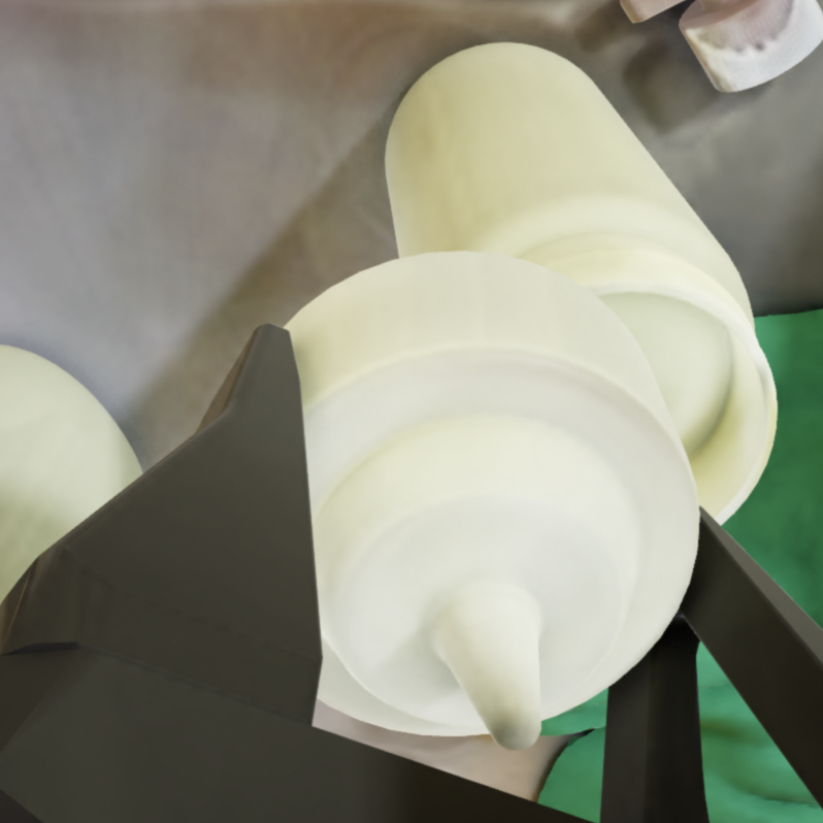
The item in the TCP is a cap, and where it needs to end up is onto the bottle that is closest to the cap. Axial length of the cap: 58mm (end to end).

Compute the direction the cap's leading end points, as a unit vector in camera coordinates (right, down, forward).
[-0.09, -0.41, 0.91]
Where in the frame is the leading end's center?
(450, 445)
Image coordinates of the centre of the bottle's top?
(620, 430)
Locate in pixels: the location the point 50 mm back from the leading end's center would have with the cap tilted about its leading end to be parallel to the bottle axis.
(497, 695)
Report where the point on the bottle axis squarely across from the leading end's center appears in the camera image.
(668, 542)
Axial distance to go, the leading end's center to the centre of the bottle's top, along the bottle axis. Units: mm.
32.1 mm
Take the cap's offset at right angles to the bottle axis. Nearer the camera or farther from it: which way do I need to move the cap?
Farther from it.
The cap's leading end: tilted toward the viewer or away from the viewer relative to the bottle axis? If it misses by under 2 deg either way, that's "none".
toward
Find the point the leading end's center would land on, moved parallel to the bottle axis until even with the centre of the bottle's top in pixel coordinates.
(430, 342)
